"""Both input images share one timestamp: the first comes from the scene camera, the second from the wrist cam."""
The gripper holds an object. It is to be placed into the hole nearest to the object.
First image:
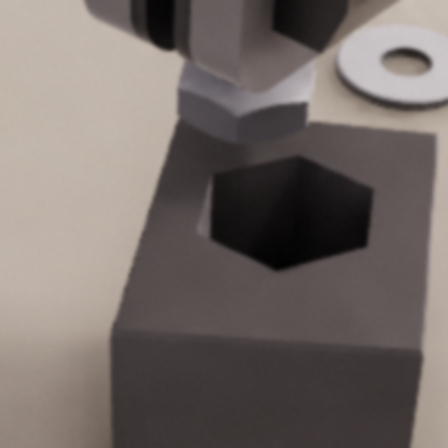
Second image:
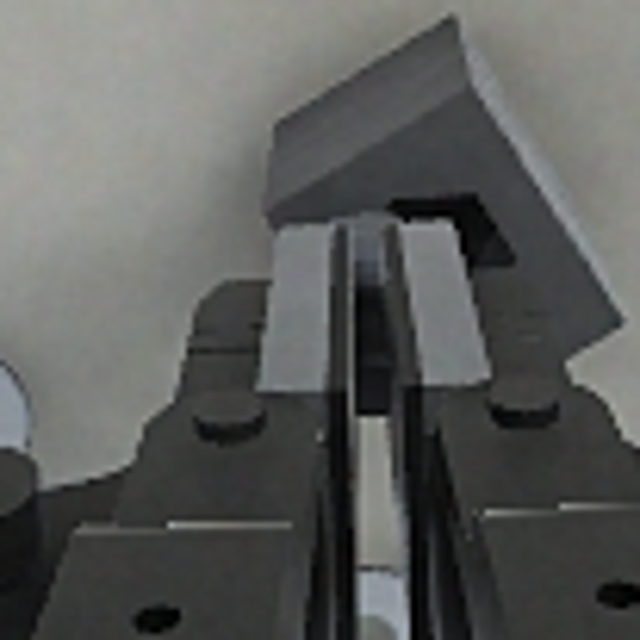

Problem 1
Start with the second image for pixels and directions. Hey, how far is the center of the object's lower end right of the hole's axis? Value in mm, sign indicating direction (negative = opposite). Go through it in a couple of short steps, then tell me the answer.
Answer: Leading end at (366, 268), hole at (435, 263)
Gap along the axis ≈ 7.5 mm
Pushed straight in, it lands at (366, 241)
Its miss has a component of 67.7 px left
Scale that way ≈ 9.47 px/mm
Offset = 67.7 / 9.47 = 7.1 mm
So: -7.1
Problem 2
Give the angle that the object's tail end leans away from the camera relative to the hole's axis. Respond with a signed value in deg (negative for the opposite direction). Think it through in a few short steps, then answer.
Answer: Leading end at (366, 268)
20 mm back along its center line: (371, 356)
If it were straight, that would be at (369, 352)
The difference has a component of 4.1 px away from the camera
At about 10.29 px/mm, that's 4.1 / 10.29 = 0.4 mm
Its tail end leans asin(0.4 / 20) = 1° that way, so its leading end points towards the camera
So: 1
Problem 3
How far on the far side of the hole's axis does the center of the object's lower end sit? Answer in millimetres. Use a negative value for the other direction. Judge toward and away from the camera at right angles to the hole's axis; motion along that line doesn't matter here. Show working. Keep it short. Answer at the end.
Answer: The second image: leading end at (366, 268), hole at (435, 263)
The first image: leading end at (247, 104), hole at (288, 210)
Let g be the gap along the axis, d the offset away from the second image's camera, and s the offset to the right in the second image
s ≈ -7.1 mm
In the second image it looks -0.4 mm out along the axis: 0.37 g + 0.93 d + 0.05 s = -0.4
In the first image it looks 9.9 mm out along the axis: 0.76 g - 0.55 d - 0.35 s = 9.9
Solving: g = 7.5 mm, d = -3.1 mm
So: -3.1
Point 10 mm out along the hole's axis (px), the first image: (294, 127)
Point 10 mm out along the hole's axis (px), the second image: (440, 300)
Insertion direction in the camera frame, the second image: [-0.05, -0.24, 0.97]
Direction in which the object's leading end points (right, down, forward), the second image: [-0.06, -0.26, 0.96]
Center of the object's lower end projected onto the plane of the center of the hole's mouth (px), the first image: (244, 165)
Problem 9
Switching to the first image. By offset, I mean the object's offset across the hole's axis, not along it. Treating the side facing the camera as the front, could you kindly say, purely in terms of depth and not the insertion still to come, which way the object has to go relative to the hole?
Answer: Toward the front
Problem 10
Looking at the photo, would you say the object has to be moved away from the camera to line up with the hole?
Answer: No
